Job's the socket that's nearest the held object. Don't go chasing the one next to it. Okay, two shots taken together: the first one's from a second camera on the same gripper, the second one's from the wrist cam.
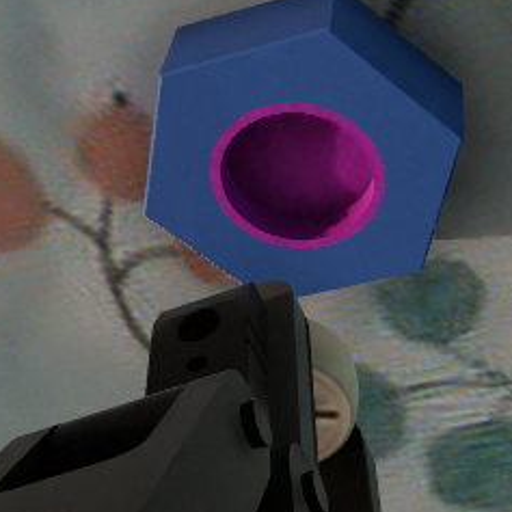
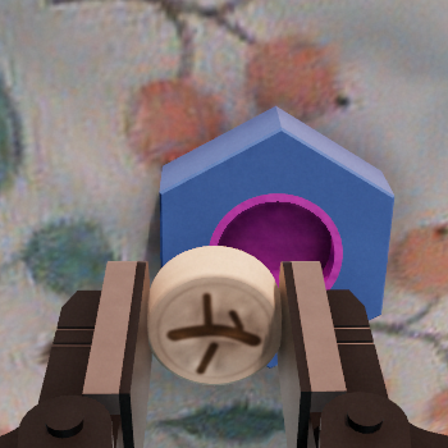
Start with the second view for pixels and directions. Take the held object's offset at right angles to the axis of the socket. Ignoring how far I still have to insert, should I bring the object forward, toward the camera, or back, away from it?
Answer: I should bring it back.
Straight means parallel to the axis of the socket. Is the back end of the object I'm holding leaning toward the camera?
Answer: No.
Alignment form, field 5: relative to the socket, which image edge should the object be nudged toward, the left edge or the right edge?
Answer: Right edge
